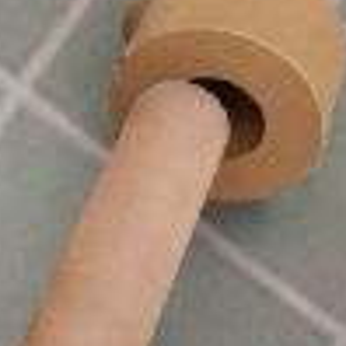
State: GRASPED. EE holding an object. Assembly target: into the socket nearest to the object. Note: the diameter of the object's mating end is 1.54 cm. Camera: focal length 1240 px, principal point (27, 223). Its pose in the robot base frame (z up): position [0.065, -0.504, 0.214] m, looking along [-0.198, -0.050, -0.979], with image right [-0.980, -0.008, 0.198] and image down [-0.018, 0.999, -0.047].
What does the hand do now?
Move the object 4.4 mm right. Then guide it straight in.

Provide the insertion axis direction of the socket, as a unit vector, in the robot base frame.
[-0.45, -0.70, -0.55]

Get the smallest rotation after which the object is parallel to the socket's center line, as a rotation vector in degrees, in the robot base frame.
[1, -1, 0]
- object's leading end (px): (186, 109)
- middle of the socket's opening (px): (213, 119)
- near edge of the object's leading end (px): (198, 78)
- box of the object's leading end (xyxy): [145, 75, 228, 143]
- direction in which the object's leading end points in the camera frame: [0.35, -0.68, 0.65]

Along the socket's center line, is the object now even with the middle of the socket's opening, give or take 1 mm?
yes
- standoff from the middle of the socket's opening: 0.6 mm
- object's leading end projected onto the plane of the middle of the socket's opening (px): (187, 107)
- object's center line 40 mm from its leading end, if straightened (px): (111, 291)
